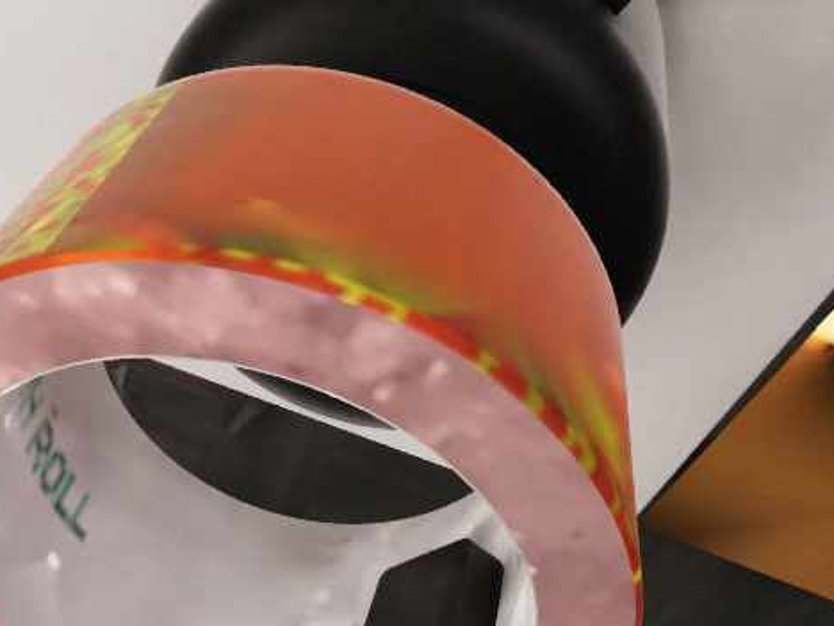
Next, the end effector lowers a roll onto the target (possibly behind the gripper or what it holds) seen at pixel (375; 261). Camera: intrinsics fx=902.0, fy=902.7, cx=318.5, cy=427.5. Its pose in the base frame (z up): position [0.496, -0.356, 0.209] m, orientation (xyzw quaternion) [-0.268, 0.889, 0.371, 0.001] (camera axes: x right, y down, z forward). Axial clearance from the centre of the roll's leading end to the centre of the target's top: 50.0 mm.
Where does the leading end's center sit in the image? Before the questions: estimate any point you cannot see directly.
(310, 365)

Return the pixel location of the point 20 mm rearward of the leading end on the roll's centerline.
(283, 445)

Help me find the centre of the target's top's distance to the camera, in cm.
19.6 cm

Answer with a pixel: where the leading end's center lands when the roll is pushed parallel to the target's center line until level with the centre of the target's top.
(360, 218)

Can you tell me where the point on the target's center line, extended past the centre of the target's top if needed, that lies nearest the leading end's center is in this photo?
(330, 412)

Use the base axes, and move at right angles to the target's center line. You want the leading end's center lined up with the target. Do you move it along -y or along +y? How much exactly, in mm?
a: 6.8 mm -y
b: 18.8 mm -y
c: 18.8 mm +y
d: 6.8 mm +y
d

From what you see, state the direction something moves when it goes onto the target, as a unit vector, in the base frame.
[0.00, 0.00, -1.00]

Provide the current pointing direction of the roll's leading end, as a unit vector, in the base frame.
[0.00, 0.01, -1.00]

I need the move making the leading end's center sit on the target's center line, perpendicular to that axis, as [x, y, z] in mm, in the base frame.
[-7.7, 6.8, 0.0]

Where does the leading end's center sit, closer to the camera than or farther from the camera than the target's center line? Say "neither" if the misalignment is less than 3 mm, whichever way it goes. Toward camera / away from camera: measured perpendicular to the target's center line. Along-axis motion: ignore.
Closer

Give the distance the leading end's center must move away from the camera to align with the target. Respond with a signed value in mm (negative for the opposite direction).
8.7

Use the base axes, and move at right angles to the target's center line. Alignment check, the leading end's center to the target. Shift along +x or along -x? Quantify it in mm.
7.7 mm -x
